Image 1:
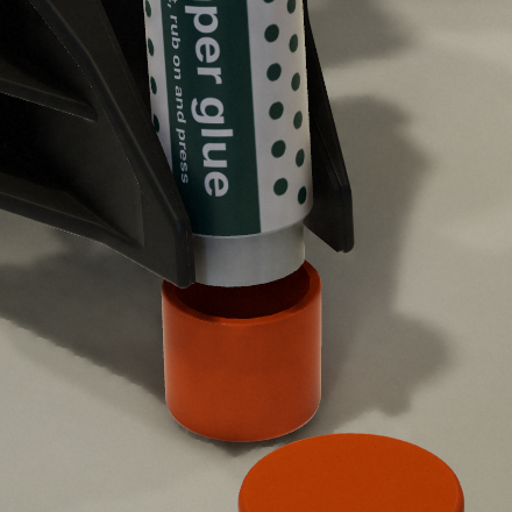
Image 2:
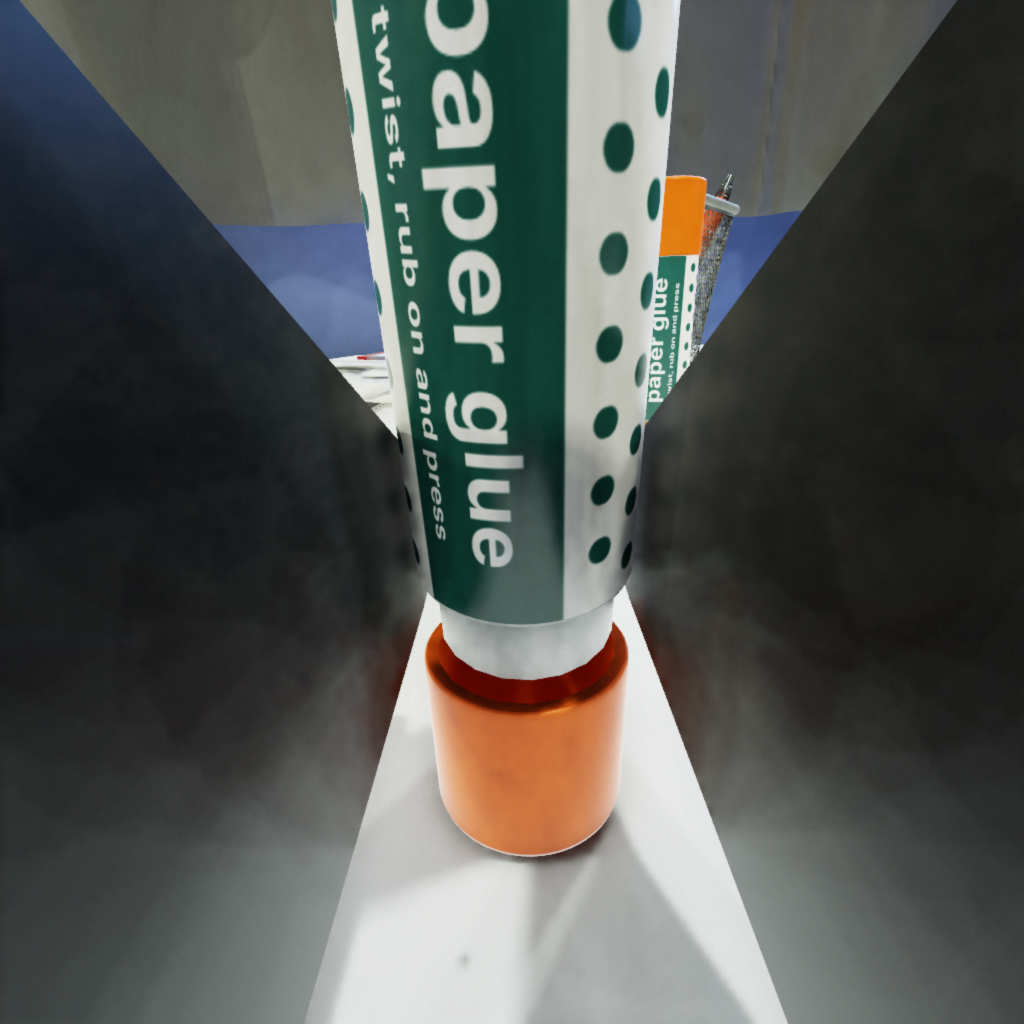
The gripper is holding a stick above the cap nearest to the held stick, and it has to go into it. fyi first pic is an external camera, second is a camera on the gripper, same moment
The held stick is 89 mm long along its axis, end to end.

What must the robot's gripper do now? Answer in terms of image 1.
Swing the stick's back end 2 degrees to the right and 7 degrees nearer to the camera, pivoting on its lower end. Then guide it straight in.

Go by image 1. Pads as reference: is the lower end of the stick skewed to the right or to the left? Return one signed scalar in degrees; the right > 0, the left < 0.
0

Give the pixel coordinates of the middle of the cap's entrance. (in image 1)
[241, 282]

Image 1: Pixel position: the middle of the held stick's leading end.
[239, 260]

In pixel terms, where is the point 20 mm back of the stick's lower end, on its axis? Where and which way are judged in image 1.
[232, 156]

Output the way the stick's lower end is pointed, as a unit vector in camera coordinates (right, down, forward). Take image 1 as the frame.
[0.06, 0.91, 0.40]

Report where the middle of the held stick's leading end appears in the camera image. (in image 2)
[526, 615]

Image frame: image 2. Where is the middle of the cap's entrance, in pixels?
[525, 642]

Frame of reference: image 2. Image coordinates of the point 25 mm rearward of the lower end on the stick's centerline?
[520, 449]

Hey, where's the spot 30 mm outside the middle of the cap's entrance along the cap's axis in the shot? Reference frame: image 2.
[520, 437]

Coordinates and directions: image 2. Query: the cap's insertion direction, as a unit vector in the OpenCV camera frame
[0.03, 0.92, 0.39]

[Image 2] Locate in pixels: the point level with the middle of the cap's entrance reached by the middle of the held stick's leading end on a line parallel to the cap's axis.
[527, 643]

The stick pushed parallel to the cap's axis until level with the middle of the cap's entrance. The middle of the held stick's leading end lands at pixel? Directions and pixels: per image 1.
[239, 282]
